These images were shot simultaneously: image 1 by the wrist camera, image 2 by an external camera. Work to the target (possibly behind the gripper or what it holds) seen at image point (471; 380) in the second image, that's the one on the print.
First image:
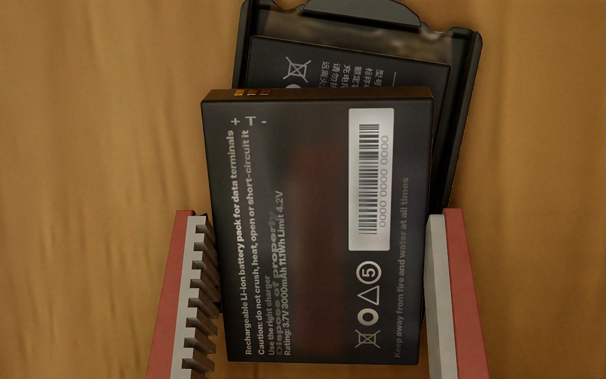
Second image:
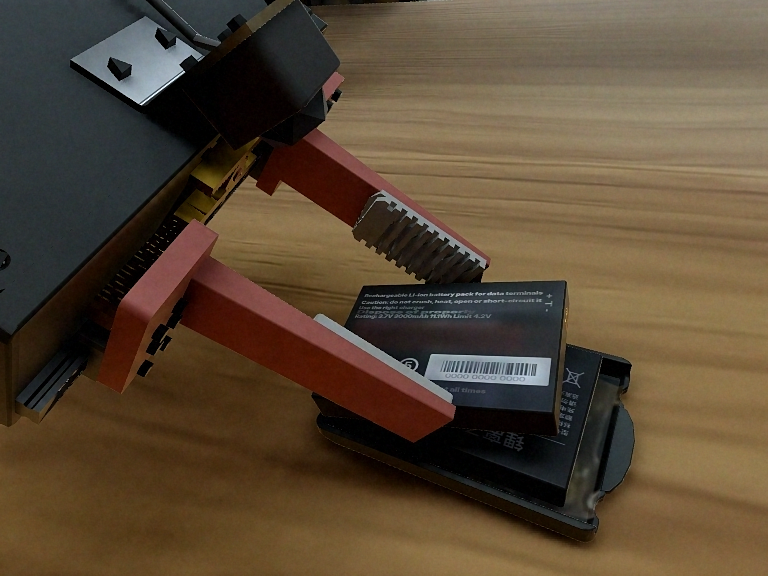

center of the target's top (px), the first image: (328, 188)
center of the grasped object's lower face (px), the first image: (320, 225)
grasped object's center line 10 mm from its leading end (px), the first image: (319, 245)
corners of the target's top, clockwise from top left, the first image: (248, 33), (454, 64), (400, 329), (217, 298)
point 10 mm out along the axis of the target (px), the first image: (326, 198)
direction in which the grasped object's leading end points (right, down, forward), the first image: [0.07, -0.41, 0.91]
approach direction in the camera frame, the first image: [0.08, -0.24, 0.97]
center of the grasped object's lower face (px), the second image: (447, 359)
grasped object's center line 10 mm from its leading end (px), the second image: (440, 337)
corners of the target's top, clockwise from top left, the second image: (403, 302), (604, 353), (567, 492), (336, 408)
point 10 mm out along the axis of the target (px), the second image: (470, 360)
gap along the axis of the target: 6.4 mm
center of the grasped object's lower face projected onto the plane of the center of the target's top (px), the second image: (448, 372)
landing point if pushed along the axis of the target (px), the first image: (322, 217)
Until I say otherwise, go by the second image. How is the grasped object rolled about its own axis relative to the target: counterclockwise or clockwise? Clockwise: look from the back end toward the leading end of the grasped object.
counterclockwise
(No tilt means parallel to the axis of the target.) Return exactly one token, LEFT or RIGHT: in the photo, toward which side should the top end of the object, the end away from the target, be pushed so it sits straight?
RIGHT
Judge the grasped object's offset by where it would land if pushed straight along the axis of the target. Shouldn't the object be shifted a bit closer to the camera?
Yes
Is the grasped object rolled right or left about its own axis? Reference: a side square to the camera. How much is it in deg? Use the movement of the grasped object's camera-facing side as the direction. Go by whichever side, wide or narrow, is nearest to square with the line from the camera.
27° left
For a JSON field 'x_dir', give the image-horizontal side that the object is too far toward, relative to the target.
left
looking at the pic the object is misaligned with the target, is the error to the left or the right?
to the left
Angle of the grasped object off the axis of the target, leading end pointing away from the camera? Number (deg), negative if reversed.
-2
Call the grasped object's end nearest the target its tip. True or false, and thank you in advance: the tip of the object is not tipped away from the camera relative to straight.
True
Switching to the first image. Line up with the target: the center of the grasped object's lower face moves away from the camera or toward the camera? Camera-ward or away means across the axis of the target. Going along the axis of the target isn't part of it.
toward
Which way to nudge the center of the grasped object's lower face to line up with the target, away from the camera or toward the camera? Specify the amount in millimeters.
7.8 mm toward
